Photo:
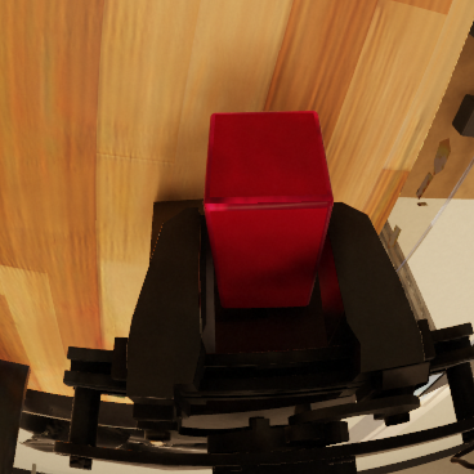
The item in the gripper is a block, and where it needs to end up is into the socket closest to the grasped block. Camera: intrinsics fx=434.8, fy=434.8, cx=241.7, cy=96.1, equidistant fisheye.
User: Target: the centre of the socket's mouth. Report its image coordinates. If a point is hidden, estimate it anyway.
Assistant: [222, 283]
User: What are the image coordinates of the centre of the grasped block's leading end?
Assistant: [264, 268]
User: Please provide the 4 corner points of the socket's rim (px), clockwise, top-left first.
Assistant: [180, 251], [259, 245], [271, 317], [180, 324]
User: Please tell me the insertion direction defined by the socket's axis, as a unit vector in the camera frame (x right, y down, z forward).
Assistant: [0.02, 0.86, 0.50]
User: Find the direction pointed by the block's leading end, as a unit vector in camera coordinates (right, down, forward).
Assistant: [0.03, 0.76, 0.65]
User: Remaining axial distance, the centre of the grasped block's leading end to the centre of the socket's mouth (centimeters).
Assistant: 0.51 cm
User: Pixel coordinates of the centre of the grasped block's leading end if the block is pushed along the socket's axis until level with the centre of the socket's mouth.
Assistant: [263, 277]
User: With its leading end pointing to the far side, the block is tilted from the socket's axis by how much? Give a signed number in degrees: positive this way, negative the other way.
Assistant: 10
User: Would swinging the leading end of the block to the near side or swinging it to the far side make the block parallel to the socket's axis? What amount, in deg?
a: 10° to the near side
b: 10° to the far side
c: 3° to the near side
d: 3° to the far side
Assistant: a
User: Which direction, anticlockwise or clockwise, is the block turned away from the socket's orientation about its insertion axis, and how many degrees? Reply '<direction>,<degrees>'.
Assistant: clockwise,6
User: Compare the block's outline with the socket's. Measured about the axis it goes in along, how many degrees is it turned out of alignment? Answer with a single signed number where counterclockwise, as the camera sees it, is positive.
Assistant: -6 degrees
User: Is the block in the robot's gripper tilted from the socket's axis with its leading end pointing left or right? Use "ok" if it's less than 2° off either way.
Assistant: ok
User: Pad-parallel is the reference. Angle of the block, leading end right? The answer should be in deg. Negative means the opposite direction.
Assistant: 0
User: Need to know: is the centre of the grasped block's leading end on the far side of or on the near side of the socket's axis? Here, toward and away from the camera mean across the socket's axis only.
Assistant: Far side
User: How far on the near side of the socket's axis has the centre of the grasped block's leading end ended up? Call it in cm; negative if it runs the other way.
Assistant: -0.22
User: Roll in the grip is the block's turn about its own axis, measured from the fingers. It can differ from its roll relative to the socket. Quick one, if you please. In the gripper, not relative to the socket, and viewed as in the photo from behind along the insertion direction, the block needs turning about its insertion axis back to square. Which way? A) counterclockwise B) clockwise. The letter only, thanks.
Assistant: A
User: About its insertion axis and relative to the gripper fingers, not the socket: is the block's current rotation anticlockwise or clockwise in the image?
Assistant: clockwise
